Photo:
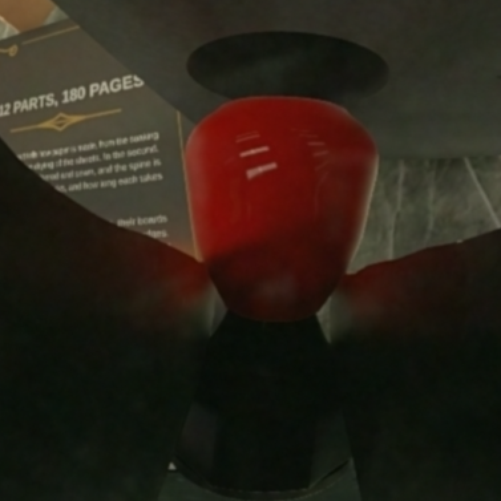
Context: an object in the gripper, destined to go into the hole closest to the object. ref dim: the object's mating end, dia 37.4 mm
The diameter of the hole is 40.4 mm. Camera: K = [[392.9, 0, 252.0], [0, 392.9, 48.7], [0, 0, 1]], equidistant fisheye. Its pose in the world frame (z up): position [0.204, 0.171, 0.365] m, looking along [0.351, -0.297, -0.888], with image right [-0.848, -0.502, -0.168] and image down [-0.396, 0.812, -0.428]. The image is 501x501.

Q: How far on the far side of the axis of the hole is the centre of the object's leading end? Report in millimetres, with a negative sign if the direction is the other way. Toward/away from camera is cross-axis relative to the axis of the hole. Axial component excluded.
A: +2.9
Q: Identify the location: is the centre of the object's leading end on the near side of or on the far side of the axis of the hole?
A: Far side
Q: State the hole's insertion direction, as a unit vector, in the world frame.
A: [0.44, -0.90, 0.00]
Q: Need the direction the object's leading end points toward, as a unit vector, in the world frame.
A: [0.44, -0.89, 0.10]
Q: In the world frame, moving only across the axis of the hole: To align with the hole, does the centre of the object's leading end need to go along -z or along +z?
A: +z
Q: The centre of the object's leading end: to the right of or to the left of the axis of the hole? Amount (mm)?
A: Left, 0.5 mm
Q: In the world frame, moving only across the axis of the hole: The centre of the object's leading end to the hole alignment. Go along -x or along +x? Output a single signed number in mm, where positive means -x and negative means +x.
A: +0.7
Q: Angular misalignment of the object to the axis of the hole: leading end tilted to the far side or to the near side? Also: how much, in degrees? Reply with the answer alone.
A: Near side, 6 degrees
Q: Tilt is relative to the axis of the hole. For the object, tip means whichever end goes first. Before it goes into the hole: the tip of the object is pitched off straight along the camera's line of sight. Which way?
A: Toward the lens
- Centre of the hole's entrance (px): [287, 78]
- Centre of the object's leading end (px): [284, 104]
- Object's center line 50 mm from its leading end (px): [269, 345]
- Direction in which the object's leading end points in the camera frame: [0.06, -0.94, 0.33]
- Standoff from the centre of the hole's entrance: 4.5 mm
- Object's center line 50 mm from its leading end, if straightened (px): [265, 353]
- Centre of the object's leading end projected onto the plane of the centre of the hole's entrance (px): [285, 83]
